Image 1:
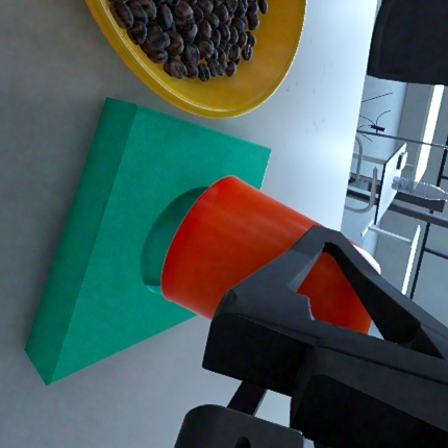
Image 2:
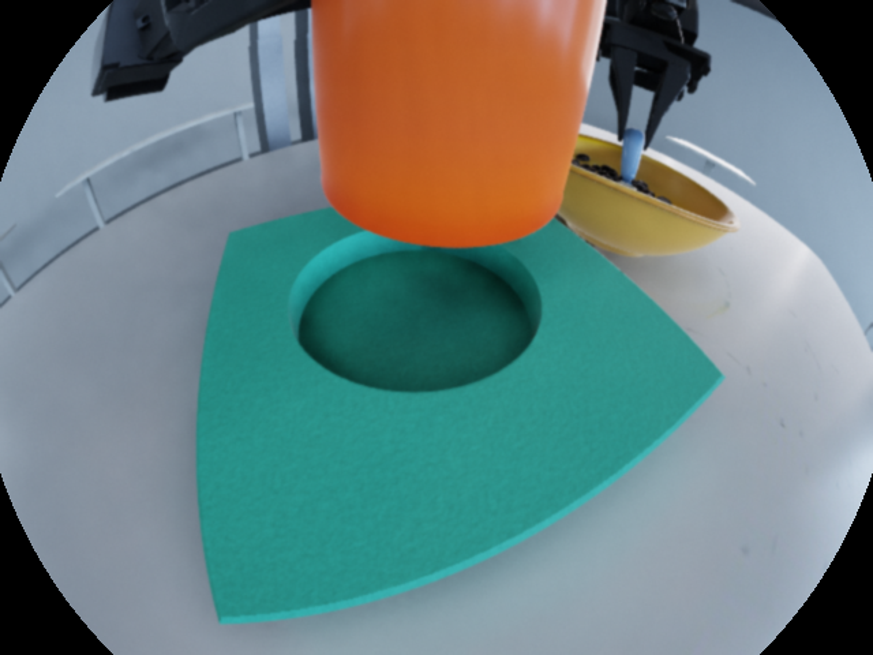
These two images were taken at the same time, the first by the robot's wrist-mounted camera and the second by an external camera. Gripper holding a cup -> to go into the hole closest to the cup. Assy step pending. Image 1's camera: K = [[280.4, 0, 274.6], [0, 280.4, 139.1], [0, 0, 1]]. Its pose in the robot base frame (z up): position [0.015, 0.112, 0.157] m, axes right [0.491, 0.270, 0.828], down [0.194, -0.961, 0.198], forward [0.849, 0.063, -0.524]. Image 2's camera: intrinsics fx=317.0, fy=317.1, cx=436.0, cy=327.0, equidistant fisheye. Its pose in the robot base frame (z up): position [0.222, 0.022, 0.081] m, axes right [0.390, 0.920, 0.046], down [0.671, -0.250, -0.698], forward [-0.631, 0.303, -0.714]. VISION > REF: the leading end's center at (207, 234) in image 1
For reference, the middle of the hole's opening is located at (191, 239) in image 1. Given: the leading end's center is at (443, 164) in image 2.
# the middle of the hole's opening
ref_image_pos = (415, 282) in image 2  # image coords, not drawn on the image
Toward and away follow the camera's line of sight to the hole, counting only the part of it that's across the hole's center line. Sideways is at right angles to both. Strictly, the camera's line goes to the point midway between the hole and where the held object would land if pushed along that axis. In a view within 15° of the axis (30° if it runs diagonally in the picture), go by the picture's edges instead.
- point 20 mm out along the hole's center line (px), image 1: (213, 251)
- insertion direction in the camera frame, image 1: [-0.83, -0.20, 0.52]
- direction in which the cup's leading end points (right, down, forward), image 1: [-0.89, -0.33, 0.30]
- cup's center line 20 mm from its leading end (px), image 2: (449, 101)
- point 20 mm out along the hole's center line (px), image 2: (415, 216)
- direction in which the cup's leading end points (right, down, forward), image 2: [-0.05, 0.49, 0.87]
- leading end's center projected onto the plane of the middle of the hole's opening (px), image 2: (439, 242)
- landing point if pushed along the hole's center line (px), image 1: (176, 217)
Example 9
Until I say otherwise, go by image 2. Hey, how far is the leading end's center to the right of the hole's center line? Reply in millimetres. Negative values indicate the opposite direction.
6.8
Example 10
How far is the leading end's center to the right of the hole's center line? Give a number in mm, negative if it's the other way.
6.8
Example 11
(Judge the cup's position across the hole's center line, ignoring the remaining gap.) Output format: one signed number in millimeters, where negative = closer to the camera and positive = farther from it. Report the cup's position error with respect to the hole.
22.5
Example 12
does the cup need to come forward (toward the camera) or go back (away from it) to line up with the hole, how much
forward, 22.5 mm
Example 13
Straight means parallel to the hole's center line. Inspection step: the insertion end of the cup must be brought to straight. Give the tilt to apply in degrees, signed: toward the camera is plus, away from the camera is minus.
15.3°
